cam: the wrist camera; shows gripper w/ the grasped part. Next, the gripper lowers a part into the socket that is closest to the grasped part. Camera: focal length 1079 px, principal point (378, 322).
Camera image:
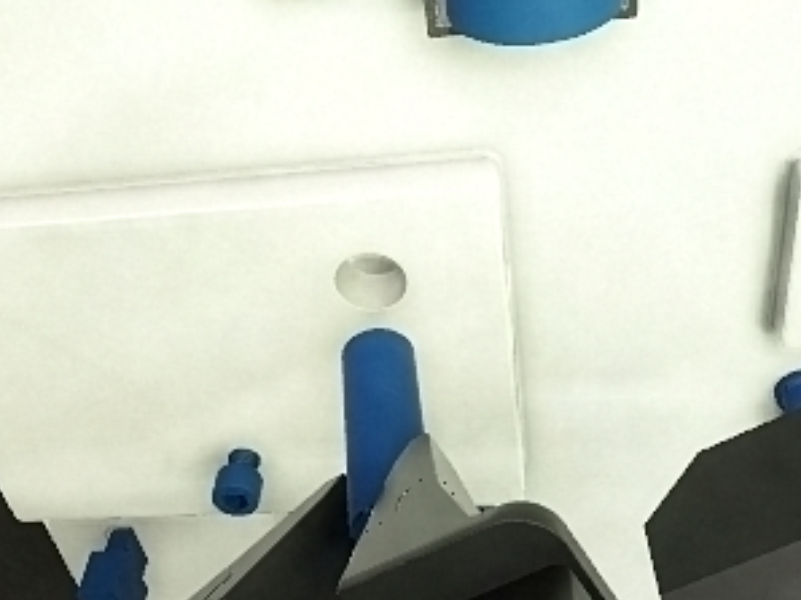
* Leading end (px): (378, 354)
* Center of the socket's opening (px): (370, 282)

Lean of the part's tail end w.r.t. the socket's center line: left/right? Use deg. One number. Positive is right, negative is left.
7

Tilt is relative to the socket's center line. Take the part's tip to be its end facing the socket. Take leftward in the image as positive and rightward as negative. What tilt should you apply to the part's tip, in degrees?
-7°
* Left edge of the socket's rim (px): (334, 278)

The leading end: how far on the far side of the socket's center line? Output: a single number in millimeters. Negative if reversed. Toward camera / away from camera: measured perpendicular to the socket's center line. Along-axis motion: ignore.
3

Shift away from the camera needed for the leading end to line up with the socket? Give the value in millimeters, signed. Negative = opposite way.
-3
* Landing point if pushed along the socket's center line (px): (384, 294)
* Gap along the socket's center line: 21 mm
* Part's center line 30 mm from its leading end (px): (386, 455)
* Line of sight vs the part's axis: 42°
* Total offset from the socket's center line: 5 mm
